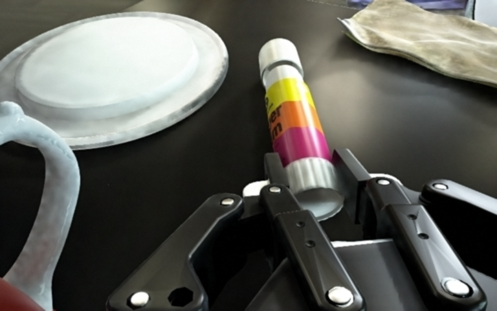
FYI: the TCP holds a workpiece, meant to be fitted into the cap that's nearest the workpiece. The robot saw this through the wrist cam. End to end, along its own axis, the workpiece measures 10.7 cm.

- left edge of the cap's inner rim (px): x=263, y=82
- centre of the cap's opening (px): x=282, y=77
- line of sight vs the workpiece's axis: 35°
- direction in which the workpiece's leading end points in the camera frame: [-0.07, -0.72, 0.69]
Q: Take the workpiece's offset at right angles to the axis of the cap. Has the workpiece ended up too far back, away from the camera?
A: No
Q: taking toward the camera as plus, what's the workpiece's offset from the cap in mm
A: +2.1 mm
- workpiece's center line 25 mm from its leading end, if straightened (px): x=287, y=101
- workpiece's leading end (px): x=282, y=79
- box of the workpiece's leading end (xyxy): [265, 64, 299, 93]
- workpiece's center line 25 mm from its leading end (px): x=288, y=101
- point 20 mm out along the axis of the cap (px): x=285, y=94
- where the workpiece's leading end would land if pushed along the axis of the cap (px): x=282, y=75
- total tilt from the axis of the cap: 1°
